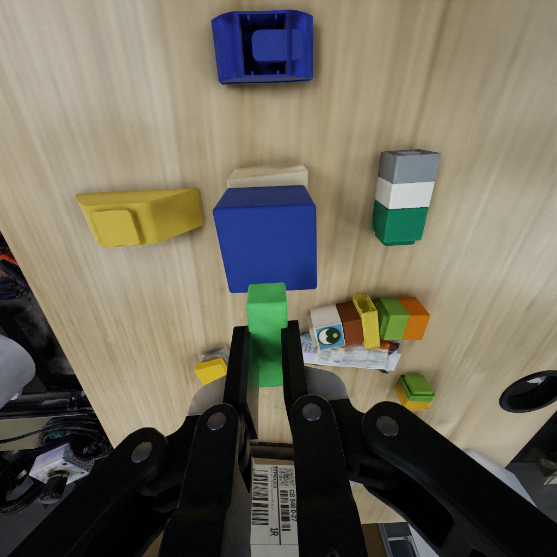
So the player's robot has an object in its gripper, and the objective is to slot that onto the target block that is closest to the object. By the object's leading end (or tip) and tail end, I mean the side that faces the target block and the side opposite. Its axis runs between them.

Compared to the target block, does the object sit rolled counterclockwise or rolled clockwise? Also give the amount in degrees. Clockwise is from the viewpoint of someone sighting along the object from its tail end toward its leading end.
3° clockwise
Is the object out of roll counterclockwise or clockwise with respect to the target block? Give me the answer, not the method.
clockwise
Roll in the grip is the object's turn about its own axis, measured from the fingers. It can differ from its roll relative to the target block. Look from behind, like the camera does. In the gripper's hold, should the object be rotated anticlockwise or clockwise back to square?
It should be rotated anticlockwise by 5 degrees.
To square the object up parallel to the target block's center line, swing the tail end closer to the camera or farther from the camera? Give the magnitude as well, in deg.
0°
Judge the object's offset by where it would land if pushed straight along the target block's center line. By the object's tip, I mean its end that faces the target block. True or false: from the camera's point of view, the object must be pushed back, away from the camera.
False
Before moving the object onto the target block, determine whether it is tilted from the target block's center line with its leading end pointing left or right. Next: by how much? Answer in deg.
0°
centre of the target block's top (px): [269, 253]
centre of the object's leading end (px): [269, 326]
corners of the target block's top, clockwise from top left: [211, 210], [316, 200], [317, 290], [230, 298]
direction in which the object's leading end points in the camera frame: [-0.04, -0.51, 0.86]
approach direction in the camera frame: [-0.04, -0.51, 0.86]
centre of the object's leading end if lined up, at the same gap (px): [270, 288]
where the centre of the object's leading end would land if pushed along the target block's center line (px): [268, 287]
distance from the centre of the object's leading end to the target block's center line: 22 mm
